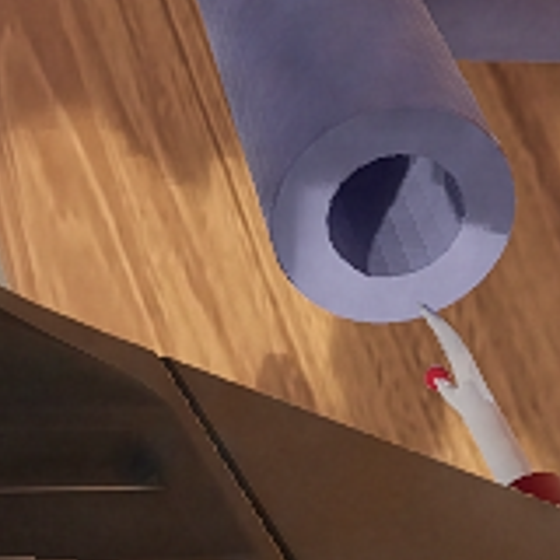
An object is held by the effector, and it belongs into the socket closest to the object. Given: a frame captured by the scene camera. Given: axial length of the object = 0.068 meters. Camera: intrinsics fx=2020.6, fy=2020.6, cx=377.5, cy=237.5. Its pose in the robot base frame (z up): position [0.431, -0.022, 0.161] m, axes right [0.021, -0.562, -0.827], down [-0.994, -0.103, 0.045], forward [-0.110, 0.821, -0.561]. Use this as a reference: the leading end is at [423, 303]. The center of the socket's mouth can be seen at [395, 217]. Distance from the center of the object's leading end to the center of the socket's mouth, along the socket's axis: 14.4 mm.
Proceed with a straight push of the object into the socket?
Not yet. Tilt the object's tail end 3 degrees left and 3 degrees away from the camera, pivoting on its leading end. Then slide it straight in.

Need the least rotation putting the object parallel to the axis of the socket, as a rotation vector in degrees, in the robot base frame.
[-2, -1, -4]

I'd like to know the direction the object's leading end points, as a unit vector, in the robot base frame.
[0.33, 0.89, -0.31]

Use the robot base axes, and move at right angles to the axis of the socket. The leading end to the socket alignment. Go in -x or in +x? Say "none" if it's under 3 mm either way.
none

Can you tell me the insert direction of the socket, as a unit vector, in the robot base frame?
[0.40, 0.86, -0.33]

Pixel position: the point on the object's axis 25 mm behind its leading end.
[519, 478]

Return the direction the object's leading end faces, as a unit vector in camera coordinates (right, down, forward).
[-0.23, -0.44, 0.87]

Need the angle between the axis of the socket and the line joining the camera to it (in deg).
32 degrees

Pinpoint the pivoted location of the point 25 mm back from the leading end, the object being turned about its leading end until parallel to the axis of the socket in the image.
[504, 500]

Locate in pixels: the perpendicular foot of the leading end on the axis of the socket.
[433, 309]
